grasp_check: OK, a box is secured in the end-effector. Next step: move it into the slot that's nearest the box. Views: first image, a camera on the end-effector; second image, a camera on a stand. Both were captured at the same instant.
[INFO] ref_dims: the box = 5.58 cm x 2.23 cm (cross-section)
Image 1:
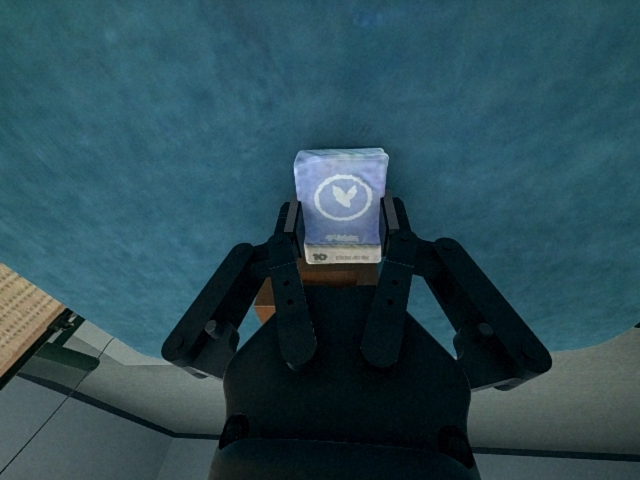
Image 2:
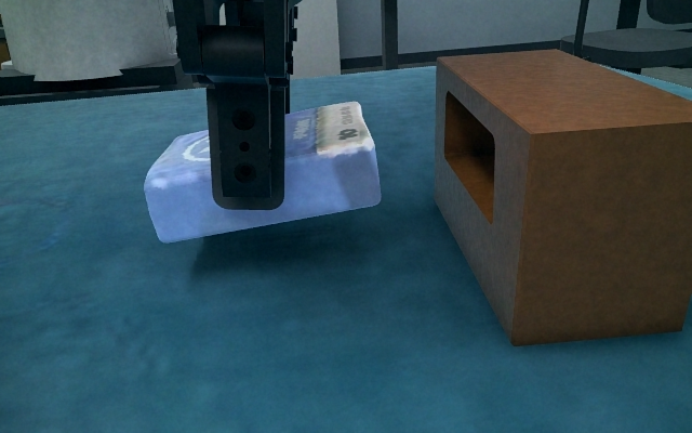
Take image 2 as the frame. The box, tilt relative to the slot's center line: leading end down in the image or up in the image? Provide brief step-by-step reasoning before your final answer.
Leading end at (371, 146)
50 mm back along its center line: (235, 172)
If it were straight, that would be at (231, 156)
The difference has a component of 16.6 px down in the image
At about 2.82 px/mm, that's 16.6 / 2.82 = 5.9 mm
Its back end leans asin(5.9 / 50) = 7° that way, so its leading end points up in the image
So: Up
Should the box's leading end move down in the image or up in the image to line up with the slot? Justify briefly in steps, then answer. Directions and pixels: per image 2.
Leading end at (371, 146), slot at (466, 149)
Gap along the axis ≈ 29.1 mm
Pushed straight in, it lands at (452, 140)
Its miss has a component of 10.2 px up in the image
Scale that way ≈ 2.93 px/mm
Offset = 10.2 / 2.93 = 3.5 mm
So: Down
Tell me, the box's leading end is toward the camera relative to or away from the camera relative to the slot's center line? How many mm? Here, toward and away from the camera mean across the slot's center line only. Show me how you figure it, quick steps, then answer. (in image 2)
Image 2: leading end at (371, 146), slot at (466, 149)
Image 1: leading end at (342, 255), slot at (321, 283)
Let g be the gap along the axis, d the offset away from image 2's camera, and s the offset downward in image 2
s ≈ -3.5 mm
In image 2 it looks 32.9 mm out along the axis: 0.97 g + 0.26 d = 32.9
In image 1 it looks 18.8 mm across the axis (right is positive): 0.99 d - 0.15 s = 18.8
Solving: g = 29.0 mm, d = 18.5 mm
So: 18.5 mm away
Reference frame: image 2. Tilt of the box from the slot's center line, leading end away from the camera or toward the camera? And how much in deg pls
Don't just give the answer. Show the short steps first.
If it were straight, the box would be seen about 84° from end-on
It's seen about 88° from end-on
Its back end leans 88 - 84 = 4° away from the camera, so its leading end points toward the camera
So: 4° toward
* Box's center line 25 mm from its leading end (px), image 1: (341, 227)
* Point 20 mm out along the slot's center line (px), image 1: (318, 267)
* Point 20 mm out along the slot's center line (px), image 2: (405, 153)
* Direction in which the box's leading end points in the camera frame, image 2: [0.98, -0.19, -0.03]
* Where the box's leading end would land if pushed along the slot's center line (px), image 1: (343, 280)
